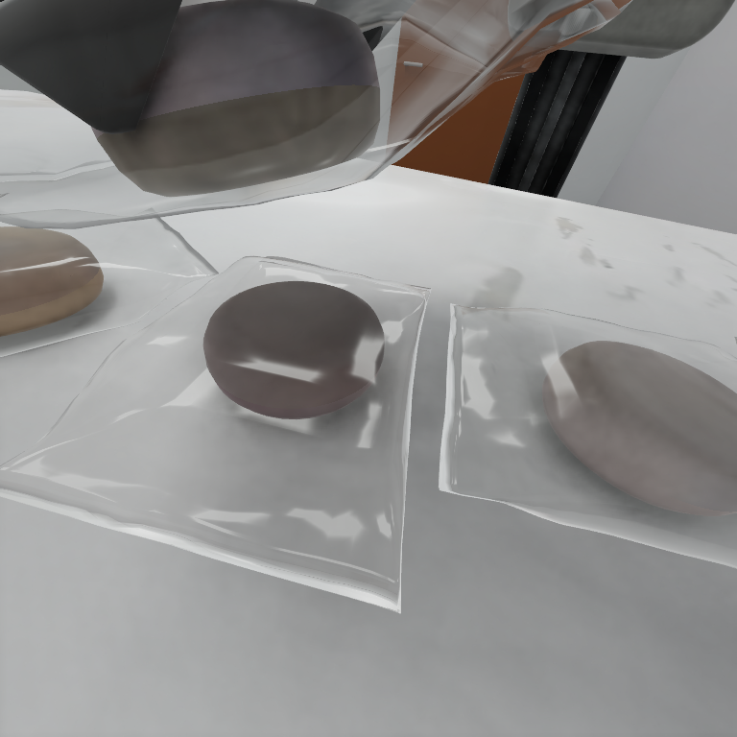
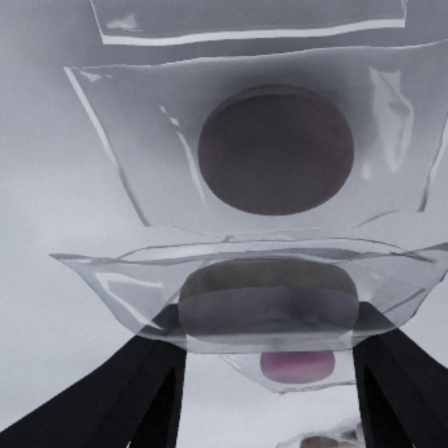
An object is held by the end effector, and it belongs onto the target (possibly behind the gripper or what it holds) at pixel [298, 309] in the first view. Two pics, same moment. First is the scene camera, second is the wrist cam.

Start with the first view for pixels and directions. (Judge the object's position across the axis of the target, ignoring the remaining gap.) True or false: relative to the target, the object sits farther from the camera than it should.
True
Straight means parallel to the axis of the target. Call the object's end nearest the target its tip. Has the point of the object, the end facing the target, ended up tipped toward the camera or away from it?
Toward the camera
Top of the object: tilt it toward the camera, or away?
Toward
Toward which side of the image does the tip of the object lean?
Right
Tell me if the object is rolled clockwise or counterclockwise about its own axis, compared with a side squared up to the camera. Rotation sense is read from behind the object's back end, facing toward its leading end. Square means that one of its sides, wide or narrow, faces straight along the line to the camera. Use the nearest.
Clockwise
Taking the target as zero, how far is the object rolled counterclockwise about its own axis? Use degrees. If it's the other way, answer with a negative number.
-1.7
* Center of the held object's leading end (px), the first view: (268, 187)
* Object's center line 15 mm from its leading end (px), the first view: (230, 67)
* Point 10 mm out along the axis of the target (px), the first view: (294, 265)
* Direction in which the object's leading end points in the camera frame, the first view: [0.15, 0.76, 0.63]
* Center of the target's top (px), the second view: (277, 181)
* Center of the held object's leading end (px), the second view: (267, 268)
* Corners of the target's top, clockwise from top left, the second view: (161, 113), (384, 98), (361, 231), (202, 240)
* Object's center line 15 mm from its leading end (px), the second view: (268, 331)
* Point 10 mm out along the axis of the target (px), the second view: (278, 213)
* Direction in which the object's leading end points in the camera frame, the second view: [-0.02, -0.95, 0.32]
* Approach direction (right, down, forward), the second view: [-0.02, -0.83, 0.56]
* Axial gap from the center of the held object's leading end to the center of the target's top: 22 mm
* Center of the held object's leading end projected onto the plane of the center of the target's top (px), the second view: (265, 196)
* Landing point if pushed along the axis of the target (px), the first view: (281, 296)
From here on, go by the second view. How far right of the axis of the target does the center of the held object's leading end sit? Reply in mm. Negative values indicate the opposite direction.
-3
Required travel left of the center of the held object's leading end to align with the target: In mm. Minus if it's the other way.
-3
